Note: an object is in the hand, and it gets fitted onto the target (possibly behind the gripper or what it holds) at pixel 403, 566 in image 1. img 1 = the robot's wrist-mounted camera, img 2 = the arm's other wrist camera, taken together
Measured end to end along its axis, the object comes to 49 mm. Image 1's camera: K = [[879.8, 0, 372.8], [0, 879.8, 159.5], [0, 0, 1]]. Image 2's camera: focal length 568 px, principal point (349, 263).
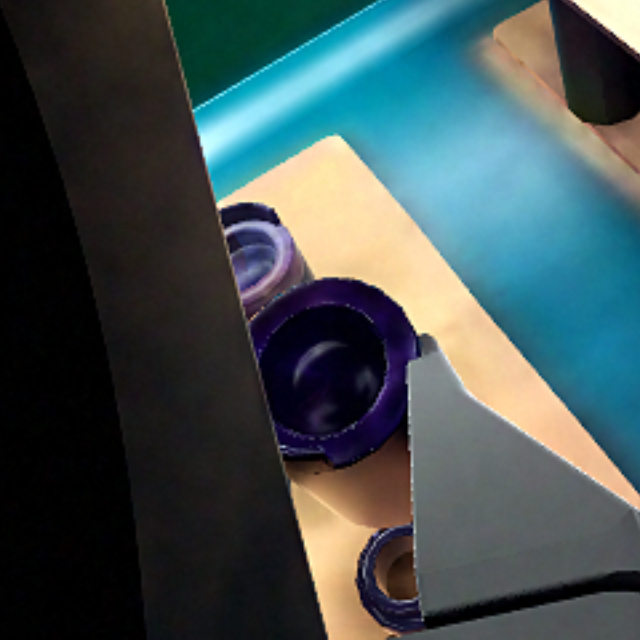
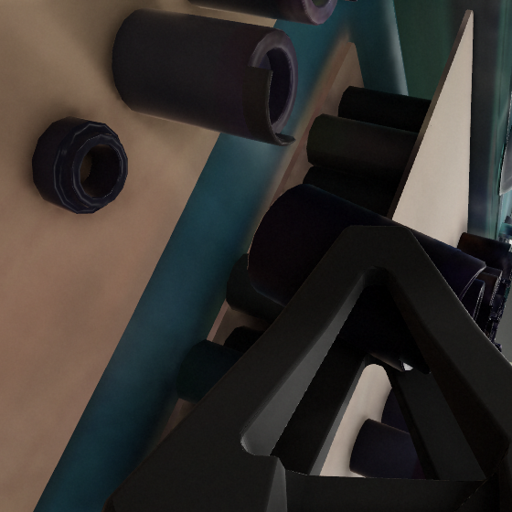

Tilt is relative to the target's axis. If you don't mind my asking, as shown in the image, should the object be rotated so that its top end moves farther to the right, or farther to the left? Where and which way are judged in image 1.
Its top end should move 3° farther to the left.

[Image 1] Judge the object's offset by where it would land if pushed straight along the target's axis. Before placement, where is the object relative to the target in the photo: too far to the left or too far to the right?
It's too far to the right.

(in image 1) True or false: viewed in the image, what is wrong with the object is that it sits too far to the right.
True

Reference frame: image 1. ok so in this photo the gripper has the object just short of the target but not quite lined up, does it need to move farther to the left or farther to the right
farther to the left

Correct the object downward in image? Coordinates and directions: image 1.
Yes

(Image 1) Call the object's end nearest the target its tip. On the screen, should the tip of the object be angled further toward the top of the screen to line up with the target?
No

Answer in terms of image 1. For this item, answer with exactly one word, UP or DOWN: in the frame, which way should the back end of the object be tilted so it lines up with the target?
UP
